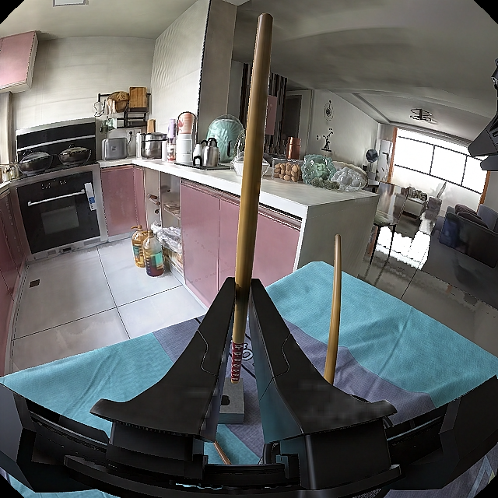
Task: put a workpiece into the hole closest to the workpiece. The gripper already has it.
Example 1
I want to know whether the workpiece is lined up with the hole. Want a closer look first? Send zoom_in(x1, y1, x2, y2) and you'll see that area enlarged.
zoom_in(180, 340, 280, 440)
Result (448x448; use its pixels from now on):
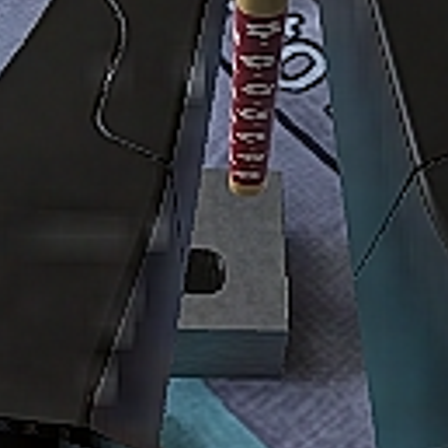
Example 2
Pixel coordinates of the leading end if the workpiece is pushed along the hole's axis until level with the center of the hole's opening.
[244, 223]
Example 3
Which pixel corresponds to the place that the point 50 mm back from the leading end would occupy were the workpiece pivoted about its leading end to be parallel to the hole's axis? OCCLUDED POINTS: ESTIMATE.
[259, 36]
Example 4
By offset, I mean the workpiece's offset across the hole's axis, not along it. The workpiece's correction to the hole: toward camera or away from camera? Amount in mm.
Toward camera, 13.0 mm.
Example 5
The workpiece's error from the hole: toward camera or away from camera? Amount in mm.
Away from camera, 13.0 mm.
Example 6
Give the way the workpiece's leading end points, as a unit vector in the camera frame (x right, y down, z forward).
[-0.07, 0.78, 0.63]
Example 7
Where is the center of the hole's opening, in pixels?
[198, 271]
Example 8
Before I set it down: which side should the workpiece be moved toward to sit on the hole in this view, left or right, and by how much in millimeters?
Left, 9.4 millimeters
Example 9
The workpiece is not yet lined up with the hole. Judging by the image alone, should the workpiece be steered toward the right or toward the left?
Toward the left
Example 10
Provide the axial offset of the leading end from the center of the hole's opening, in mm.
19.2 mm
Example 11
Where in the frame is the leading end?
[247, 181]
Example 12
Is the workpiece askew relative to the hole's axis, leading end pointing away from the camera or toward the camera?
away
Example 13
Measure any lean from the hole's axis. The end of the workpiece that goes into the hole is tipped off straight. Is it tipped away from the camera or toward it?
away
